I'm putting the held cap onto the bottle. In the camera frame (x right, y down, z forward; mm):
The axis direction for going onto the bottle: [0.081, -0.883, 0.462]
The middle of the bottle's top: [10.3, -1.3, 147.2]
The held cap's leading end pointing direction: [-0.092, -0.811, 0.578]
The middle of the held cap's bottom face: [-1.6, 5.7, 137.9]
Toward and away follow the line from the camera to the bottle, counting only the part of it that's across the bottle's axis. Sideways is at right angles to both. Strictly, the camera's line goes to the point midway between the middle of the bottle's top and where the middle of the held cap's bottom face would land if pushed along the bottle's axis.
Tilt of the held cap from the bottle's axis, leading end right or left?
Left
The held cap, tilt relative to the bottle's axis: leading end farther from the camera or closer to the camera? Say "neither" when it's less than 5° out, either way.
Farther
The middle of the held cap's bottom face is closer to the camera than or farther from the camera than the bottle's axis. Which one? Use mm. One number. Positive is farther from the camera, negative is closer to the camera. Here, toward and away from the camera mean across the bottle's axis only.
-4.9
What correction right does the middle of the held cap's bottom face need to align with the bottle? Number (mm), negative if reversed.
11.1
